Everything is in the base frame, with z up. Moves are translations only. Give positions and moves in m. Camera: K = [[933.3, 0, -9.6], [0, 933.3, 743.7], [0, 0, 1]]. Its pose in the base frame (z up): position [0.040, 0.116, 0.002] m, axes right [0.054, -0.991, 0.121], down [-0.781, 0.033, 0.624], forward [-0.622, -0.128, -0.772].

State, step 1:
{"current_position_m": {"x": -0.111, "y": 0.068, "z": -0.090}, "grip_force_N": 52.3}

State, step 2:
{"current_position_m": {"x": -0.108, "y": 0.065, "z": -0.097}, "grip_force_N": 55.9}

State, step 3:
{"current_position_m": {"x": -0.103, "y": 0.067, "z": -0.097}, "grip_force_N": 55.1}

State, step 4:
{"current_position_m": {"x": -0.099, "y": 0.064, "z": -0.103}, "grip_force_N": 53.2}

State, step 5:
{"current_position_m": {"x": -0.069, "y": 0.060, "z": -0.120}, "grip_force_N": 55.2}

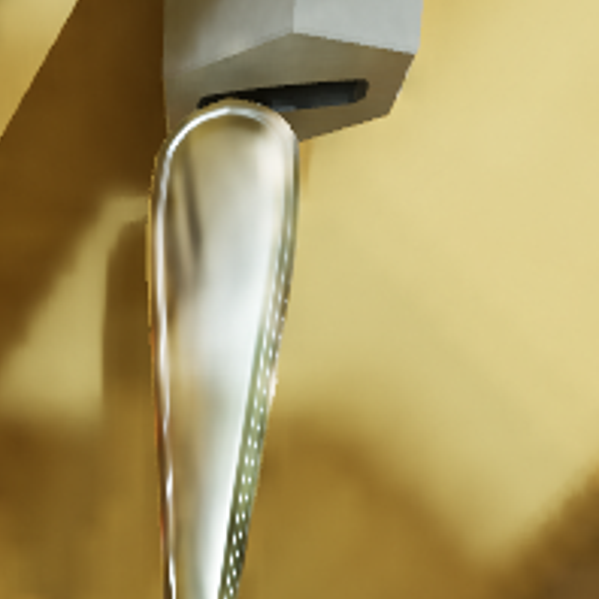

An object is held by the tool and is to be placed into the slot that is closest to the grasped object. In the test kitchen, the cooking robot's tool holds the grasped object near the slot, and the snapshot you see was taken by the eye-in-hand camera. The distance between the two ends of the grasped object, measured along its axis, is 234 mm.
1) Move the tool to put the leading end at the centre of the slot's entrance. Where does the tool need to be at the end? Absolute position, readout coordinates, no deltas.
{"x": -0.068, "y": 0.050, "z": -0.125}
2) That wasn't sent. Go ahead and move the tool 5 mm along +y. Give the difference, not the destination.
{"x": 0.000, "y": 0.005, "z": 0.000}
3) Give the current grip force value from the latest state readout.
55.2 N
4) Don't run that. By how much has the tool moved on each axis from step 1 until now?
{"x": 0.042, "y": -0.008, "z": -0.030}
